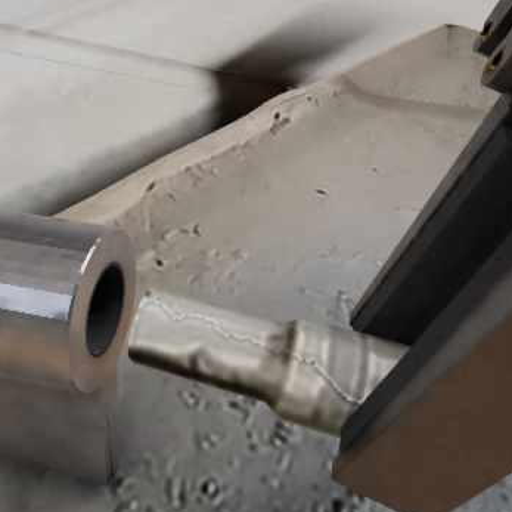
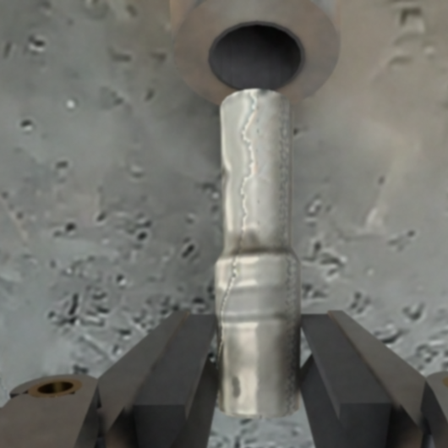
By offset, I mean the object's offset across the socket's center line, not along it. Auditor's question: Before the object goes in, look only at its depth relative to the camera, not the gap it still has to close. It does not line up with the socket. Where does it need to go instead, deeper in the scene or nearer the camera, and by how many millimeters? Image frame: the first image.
Nearer the camera, 1.5 mm
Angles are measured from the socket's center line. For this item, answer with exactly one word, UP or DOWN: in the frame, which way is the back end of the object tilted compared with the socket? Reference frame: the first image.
DOWN
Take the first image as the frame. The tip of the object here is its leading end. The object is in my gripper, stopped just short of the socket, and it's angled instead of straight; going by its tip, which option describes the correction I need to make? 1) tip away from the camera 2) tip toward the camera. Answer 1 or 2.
1
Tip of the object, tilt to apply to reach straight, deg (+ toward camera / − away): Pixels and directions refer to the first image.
-5°
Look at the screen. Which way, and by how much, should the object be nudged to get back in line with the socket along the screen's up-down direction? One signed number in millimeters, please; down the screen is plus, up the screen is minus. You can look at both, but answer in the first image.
-1.8 mm
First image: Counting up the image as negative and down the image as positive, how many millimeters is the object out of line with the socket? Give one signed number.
+1.8 mm
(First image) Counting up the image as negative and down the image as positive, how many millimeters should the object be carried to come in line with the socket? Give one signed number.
-1.8 mm
